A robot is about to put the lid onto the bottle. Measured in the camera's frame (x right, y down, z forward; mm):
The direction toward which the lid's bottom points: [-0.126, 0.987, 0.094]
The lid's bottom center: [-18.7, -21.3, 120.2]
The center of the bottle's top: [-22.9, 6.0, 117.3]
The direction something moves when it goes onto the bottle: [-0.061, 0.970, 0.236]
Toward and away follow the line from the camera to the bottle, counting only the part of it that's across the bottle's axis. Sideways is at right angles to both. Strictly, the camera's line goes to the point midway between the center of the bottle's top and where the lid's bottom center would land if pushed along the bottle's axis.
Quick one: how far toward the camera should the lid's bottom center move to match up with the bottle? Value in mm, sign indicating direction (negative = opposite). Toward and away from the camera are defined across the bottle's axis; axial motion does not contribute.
8.7

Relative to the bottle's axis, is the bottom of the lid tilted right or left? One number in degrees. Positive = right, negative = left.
-5

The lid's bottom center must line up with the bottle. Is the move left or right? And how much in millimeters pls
Left, 4.2 mm

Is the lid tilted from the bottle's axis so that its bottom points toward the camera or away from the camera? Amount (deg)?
Toward, 7°
